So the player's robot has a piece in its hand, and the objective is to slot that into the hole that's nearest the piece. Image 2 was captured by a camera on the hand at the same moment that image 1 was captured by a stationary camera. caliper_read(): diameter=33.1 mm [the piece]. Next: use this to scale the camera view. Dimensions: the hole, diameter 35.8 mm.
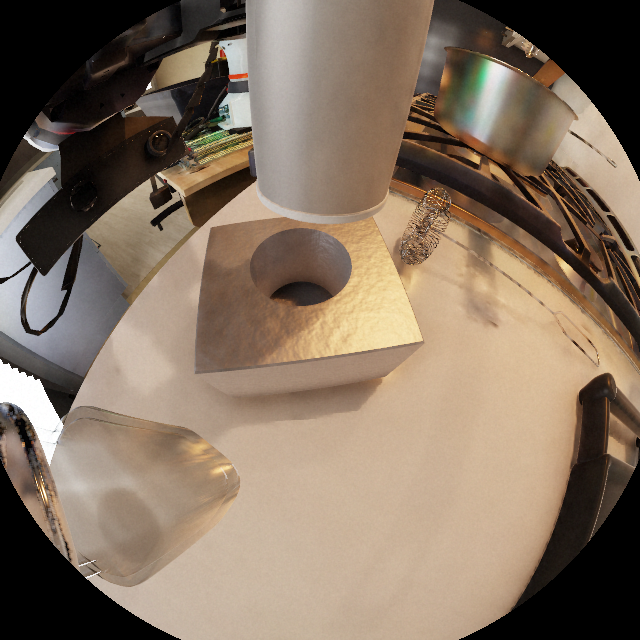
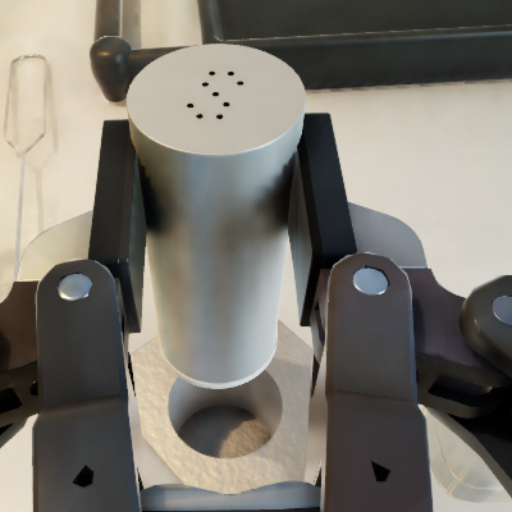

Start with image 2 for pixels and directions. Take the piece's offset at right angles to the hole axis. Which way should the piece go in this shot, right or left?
It should go right.
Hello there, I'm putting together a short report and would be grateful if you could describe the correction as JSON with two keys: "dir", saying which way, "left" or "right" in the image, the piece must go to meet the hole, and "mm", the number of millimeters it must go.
{"dir": "right", "mm": 2.7}
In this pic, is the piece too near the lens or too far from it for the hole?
Too far
